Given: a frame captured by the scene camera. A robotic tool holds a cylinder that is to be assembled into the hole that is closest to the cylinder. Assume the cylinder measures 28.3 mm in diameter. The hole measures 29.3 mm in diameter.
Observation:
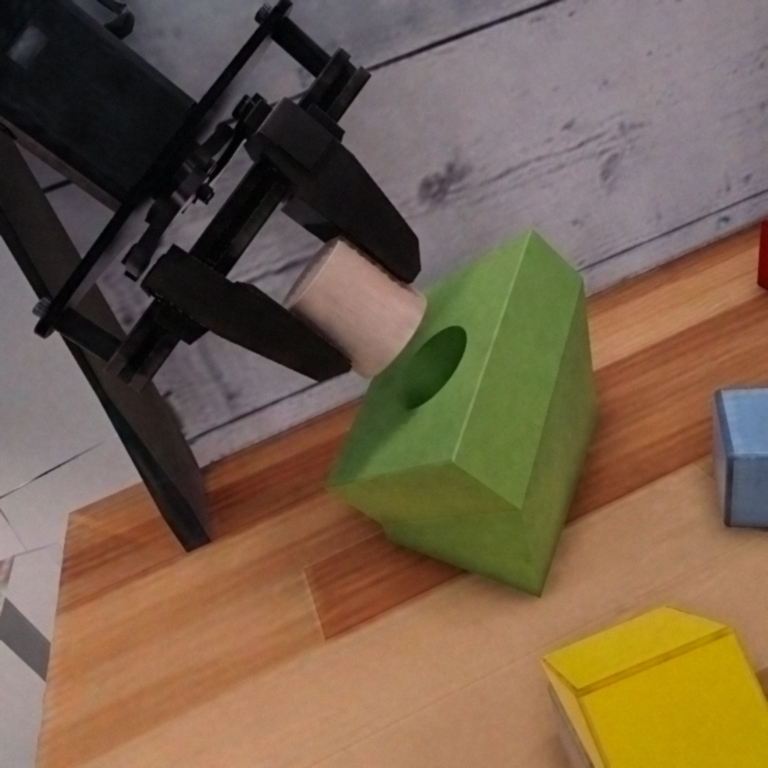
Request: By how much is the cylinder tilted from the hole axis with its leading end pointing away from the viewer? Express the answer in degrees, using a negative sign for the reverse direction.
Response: -4

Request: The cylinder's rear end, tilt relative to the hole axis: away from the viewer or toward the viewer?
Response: Away

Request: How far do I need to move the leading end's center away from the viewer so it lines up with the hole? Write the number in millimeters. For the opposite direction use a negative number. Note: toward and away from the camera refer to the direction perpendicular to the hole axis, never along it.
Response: 2.2

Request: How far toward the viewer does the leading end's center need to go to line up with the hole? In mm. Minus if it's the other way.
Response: -2.2
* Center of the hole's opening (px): (430, 367)
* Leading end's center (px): (393, 337)
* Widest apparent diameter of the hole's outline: 101 px
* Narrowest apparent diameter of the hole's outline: 42 px
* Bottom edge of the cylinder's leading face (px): (363, 378)
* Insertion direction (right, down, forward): [0.75, 0.55, 0.38]
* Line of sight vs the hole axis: 65°
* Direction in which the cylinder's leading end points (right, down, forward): [0.77, 0.56, 0.31]
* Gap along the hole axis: 15.2 mm
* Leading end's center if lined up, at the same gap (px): (391, 336)
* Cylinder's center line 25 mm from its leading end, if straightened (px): (323, 283)
